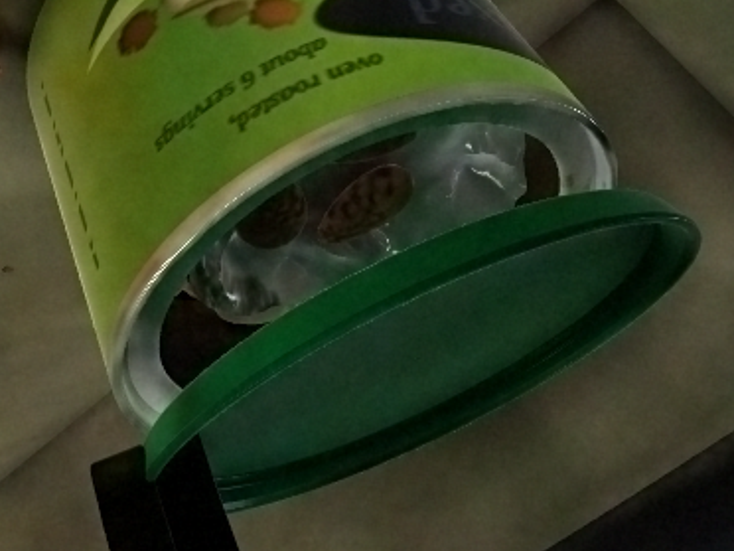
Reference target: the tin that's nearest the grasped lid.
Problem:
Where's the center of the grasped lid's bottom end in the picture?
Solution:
x=414, y=352
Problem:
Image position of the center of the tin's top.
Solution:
x=382, y=304
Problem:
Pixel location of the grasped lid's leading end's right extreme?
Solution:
x=667, y=225
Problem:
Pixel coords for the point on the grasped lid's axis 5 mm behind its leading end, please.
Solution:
x=429, y=382
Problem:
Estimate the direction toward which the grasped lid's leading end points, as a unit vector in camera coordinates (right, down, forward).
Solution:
[-0.39, -0.79, 0.47]
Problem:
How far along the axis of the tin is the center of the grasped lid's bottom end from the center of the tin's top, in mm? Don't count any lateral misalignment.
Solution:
10 mm
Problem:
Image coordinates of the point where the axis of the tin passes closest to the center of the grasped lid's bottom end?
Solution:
x=411, y=356
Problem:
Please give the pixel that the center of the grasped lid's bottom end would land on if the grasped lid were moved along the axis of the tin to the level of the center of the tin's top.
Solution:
x=385, y=299
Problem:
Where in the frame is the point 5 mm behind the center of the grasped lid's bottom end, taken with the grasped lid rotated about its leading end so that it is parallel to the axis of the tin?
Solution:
x=429, y=380
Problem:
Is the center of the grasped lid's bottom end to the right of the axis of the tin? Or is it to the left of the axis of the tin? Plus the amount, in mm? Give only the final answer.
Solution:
Right, 1 mm
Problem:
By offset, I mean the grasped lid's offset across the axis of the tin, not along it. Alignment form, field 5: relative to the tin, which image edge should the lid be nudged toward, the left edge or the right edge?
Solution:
Left edge
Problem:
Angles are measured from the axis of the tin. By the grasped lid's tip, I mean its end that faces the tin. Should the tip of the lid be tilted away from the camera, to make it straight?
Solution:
Yes
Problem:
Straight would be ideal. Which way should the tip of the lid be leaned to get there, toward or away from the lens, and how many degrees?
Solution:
Away from the lens, 9°
